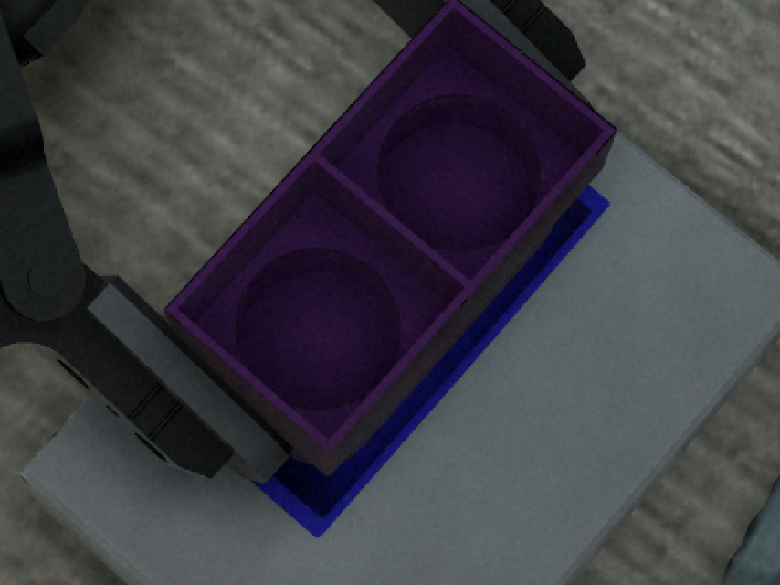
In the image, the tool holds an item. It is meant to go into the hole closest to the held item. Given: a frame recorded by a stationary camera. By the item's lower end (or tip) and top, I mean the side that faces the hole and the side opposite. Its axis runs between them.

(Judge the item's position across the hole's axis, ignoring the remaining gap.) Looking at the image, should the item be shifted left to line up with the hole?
Yes
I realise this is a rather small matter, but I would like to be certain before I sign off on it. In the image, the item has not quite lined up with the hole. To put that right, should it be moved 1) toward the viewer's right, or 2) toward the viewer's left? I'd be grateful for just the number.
2
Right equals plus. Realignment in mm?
-0.8 mm
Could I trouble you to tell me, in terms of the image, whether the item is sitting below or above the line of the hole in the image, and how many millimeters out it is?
Above, 1.4 mm
